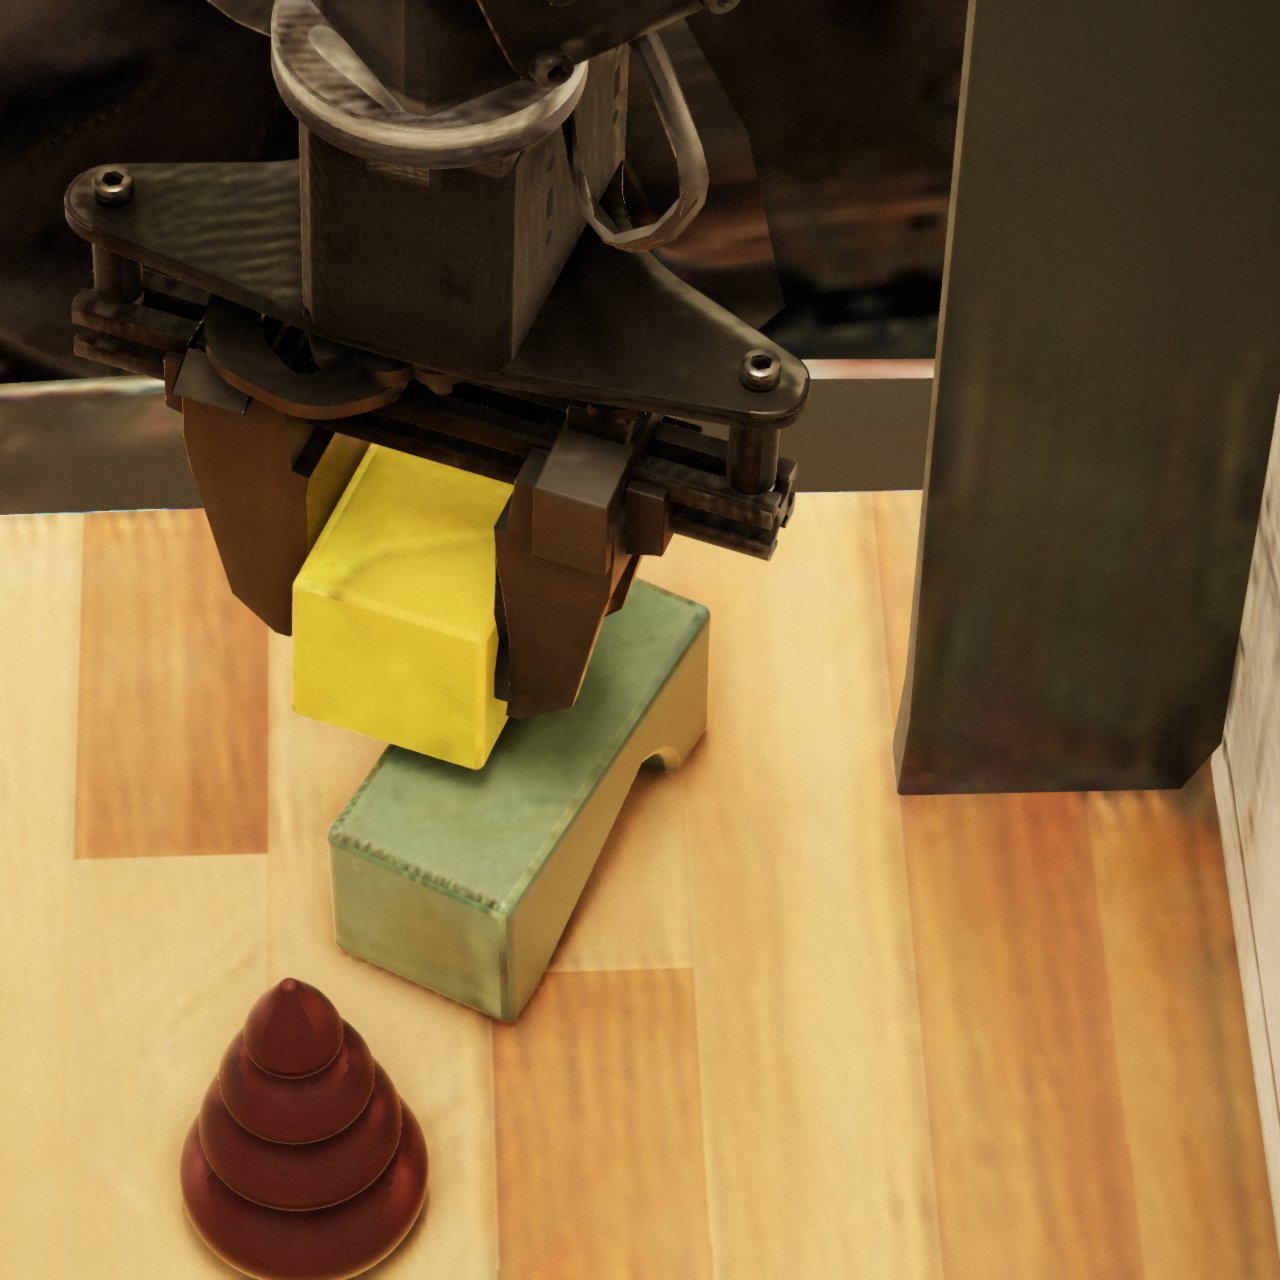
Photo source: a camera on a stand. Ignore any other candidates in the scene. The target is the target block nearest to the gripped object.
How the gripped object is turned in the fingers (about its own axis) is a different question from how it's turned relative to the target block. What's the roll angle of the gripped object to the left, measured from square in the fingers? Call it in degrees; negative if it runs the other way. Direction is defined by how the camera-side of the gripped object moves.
+0.1
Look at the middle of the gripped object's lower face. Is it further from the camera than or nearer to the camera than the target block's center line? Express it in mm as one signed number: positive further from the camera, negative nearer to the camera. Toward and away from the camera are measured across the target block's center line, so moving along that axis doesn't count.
+5.0
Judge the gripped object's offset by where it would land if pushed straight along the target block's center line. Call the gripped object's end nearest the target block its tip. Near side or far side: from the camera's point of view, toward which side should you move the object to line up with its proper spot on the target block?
Near side
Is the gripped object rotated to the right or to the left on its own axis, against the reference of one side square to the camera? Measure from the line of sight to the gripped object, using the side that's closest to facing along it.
left
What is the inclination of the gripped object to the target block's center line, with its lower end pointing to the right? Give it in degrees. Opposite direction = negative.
-1.5
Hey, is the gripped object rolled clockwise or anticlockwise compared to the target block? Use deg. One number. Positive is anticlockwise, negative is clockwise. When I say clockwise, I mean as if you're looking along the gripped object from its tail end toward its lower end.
+7.3
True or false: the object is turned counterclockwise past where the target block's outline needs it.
True
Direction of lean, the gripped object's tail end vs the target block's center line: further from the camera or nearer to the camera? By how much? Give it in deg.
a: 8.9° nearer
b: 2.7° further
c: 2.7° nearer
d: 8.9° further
b
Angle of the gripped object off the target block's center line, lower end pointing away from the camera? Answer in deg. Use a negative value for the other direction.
-2.7
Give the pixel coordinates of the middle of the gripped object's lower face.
(424, 670)
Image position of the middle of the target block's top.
(521, 716)
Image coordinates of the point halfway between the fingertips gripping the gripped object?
(425, 620)
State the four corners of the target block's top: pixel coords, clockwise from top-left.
(534, 529), (714, 604), (508, 915), (322, 833)
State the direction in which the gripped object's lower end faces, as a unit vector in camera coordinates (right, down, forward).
[-0.03, 0.65, 0.76]
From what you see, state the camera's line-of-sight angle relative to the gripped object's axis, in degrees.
40.2
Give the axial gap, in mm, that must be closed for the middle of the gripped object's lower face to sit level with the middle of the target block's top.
4.8 mm
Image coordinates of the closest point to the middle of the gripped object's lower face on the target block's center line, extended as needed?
(521, 696)
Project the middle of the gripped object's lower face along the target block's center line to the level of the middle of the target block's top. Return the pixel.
(425, 691)
